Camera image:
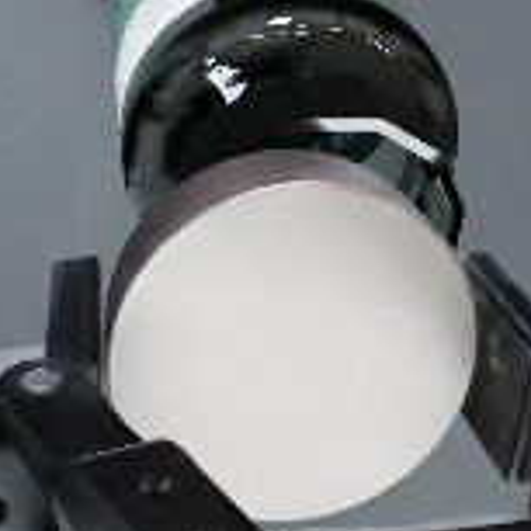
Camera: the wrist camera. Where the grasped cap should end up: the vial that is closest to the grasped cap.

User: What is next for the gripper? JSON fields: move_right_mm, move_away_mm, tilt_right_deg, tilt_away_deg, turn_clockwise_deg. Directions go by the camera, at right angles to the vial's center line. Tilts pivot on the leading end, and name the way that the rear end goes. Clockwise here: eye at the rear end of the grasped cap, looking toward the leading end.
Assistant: {"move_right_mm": 10.2, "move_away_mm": -3.2, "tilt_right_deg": -5, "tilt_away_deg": 16, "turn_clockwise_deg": 0}
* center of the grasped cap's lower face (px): [277, 315]
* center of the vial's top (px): [324, 245]
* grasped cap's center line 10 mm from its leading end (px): [289, 342]
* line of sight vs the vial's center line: 38 degrees
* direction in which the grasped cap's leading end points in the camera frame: [-0.01, -0.21, 0.98]
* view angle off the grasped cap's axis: 26 degrees
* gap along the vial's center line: 9.9 mm
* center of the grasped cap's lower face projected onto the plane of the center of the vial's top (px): [268, 277]
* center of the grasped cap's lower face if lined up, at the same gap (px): [336, 282]
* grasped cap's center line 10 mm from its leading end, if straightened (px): [288, 358]
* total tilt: 16 degrees
